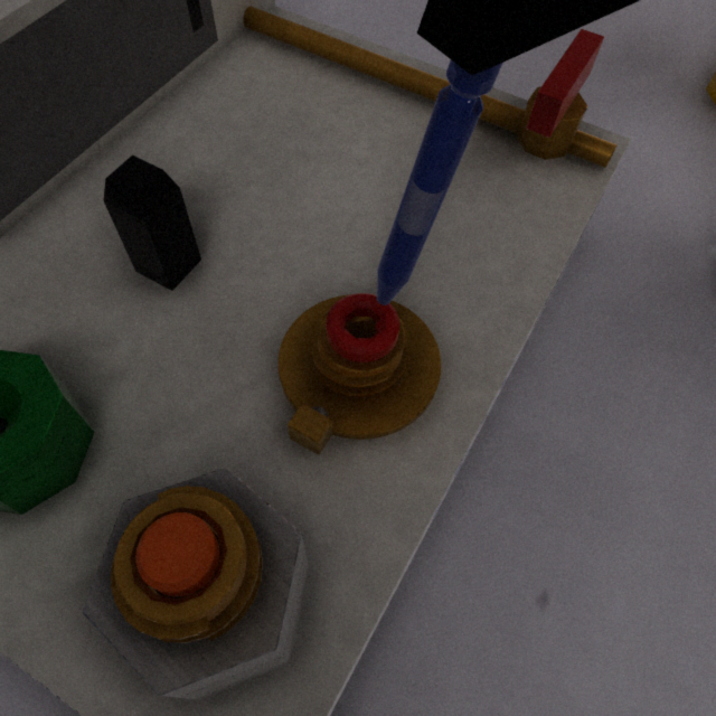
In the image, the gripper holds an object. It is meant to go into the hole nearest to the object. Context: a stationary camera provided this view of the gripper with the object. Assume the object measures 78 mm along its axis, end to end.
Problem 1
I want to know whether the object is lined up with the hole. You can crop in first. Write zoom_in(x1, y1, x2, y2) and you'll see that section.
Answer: zoom_in(310, 190, 480, 360)
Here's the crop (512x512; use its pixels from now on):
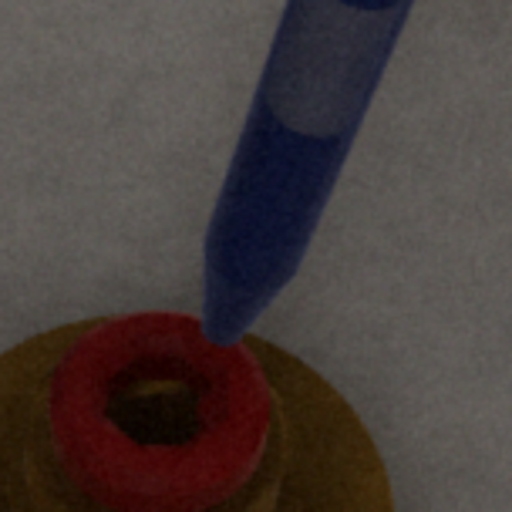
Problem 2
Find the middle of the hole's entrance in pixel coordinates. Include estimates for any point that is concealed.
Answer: (160,391)
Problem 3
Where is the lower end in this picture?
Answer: (221,330)
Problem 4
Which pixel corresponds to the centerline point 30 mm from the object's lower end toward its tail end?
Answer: (319,79)
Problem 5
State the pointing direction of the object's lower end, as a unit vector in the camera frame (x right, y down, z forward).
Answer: [-0.18, 0.48, 0.86]
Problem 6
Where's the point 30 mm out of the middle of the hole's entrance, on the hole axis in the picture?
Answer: (175,138)
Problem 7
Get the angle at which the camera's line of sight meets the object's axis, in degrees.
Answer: 37 degrees
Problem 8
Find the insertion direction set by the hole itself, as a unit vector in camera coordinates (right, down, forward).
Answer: [-0.03, 0.51, 0.86]
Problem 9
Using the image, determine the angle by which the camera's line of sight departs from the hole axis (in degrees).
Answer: 34 degrees
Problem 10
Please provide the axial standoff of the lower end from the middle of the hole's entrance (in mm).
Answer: 1.4 mm
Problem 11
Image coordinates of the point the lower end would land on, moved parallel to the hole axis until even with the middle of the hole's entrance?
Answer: (220,339)
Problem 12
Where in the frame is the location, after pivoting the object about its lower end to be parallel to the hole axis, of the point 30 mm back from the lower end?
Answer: (248,67)
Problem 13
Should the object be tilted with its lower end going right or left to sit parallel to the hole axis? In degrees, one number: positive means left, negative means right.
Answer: -9
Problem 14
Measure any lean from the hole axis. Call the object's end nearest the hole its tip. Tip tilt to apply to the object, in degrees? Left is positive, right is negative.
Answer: -9°
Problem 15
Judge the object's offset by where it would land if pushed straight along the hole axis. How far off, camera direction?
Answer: 5.6 mm too far from the camera.
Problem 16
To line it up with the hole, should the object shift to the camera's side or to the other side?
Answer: the camera's side
